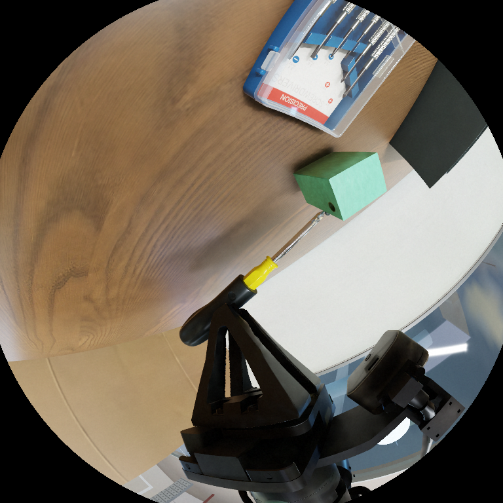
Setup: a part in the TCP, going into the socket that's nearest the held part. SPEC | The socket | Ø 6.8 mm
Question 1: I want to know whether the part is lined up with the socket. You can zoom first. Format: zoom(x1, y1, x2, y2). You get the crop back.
zoom(250, 180, 350, 280)
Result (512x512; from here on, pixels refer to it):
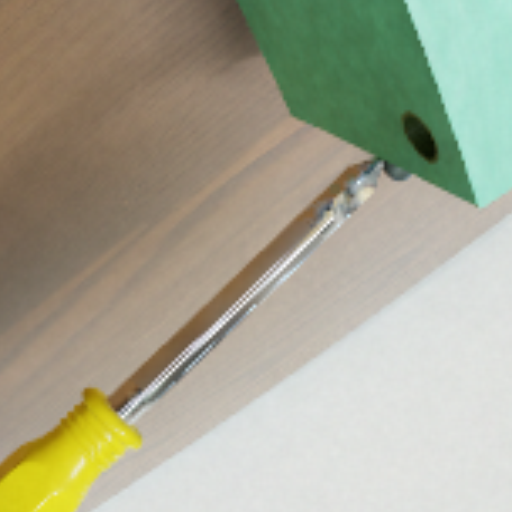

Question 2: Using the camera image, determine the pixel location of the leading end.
(379, 160)

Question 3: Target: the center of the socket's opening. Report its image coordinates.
(420, 137)

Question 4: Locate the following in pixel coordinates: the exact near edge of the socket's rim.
(428, 132)

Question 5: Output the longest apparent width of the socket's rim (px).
51 px

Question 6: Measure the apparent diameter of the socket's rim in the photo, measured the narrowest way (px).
20 px

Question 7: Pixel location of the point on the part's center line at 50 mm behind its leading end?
(104, 425)

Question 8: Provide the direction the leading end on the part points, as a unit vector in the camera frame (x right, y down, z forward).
[0.71, -0.69, -0.16]

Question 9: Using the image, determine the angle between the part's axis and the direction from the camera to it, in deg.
75°

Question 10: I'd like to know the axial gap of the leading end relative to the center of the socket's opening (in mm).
7 mm

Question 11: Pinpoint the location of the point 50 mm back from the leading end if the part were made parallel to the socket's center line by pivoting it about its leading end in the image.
(53, 364)

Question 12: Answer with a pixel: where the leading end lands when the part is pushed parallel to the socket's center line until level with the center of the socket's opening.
(419, 135)

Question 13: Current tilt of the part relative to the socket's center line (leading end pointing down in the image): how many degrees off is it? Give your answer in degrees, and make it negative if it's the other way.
-12

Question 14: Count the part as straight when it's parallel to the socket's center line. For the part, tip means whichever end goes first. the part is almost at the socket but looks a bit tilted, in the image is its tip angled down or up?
its tip is angled up.
